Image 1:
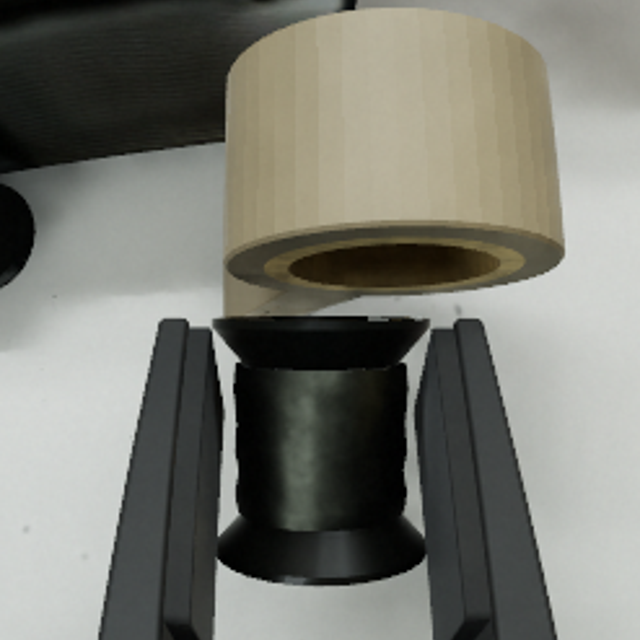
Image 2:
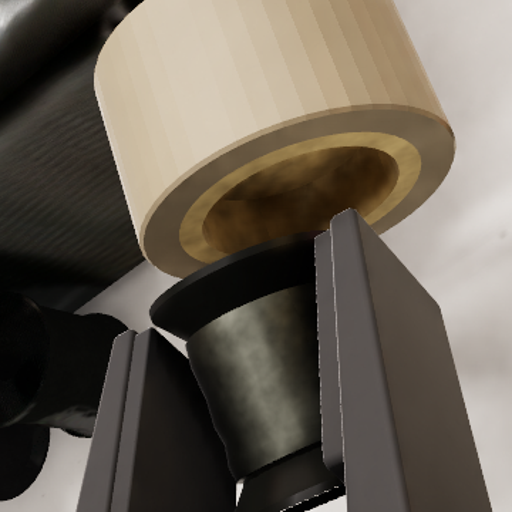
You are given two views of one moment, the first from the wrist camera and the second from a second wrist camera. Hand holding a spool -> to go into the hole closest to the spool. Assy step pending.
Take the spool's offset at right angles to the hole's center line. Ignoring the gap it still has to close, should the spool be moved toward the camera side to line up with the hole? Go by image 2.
Yes
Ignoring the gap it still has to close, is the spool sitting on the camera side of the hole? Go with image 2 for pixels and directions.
No
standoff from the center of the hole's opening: 7.8 mm
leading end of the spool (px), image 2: (246, 277)
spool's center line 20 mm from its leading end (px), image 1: (320, 456)
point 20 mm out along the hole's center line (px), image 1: (397, 403)
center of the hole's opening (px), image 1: (394, 268)
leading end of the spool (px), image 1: (320, 317)
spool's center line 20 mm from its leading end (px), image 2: (296, 401)
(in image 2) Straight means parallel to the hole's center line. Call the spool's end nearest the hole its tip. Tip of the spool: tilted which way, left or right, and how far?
3° to the left
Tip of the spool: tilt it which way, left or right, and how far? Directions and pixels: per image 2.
3° to the right
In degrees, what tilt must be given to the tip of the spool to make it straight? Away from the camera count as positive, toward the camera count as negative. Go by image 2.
+9°
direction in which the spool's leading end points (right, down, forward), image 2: [-0.37, -0.87, 0.31]
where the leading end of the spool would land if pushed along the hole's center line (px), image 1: (320, 264)
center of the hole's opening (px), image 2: (301, 204)
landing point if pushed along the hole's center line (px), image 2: (231, 232)
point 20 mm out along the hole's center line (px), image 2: (345, 321)
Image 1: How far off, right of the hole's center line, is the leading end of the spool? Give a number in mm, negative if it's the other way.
-10.8
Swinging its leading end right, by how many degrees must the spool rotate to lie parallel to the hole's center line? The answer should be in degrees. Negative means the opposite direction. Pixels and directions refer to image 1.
-1
